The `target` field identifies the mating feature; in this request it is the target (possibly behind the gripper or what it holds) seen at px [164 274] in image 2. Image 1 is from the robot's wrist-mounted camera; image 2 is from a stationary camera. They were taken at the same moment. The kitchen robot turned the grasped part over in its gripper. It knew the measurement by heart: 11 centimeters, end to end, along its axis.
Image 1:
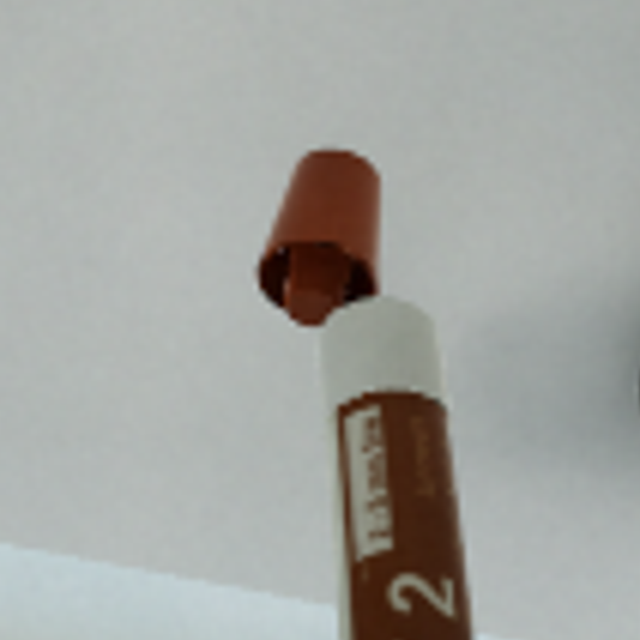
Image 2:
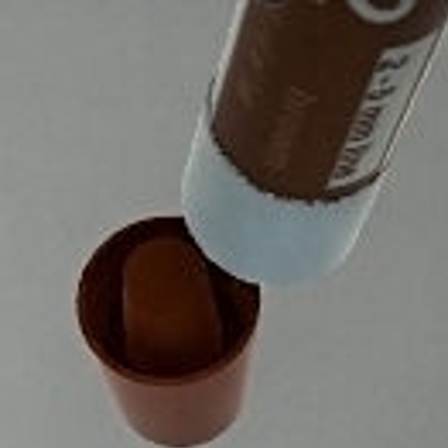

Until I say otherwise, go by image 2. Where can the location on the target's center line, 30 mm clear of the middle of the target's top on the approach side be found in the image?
(143, 121)
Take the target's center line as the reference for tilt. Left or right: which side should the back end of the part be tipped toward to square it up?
Left
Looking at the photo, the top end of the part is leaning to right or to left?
right
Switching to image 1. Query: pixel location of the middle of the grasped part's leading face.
(377, 336)
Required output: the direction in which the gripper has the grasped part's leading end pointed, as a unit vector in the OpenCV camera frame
[-0.03, -0.88, 0.47]
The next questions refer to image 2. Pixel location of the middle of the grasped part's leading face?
(269, 208)
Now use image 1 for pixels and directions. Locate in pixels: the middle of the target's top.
(311, 310)
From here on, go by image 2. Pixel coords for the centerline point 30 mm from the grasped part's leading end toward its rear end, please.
(335, 34)
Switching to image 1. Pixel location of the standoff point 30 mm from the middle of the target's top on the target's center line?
(278, 475)
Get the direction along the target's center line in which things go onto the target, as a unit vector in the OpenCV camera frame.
[0.17, -0.88, 0.43]
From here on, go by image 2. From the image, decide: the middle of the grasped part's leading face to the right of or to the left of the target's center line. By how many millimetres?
right, 10.8 mm
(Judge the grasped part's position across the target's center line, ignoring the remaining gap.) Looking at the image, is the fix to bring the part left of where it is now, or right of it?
The fix is to bring it left.
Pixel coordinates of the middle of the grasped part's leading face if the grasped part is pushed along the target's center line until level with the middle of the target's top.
(270, 238)
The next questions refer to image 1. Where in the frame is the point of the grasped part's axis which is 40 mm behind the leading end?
(402, 575)
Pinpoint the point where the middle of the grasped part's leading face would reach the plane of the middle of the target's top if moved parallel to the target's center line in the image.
(382, 302)
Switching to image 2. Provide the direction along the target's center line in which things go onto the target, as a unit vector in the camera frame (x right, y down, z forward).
[0.04, 0.32, 0.95]
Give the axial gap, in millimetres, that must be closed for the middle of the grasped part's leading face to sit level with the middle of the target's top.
6.5 mm
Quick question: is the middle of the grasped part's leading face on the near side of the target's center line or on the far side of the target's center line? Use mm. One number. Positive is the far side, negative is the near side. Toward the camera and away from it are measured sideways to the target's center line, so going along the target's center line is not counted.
2.9
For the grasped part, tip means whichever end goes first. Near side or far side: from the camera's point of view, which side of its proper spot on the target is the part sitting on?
Far side
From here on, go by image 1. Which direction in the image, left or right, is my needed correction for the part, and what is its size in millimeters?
Left, 10.2 mm
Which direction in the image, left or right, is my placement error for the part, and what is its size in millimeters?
Right, 10.2 mm
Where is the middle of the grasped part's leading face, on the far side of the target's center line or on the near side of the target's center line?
near side
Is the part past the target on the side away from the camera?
No
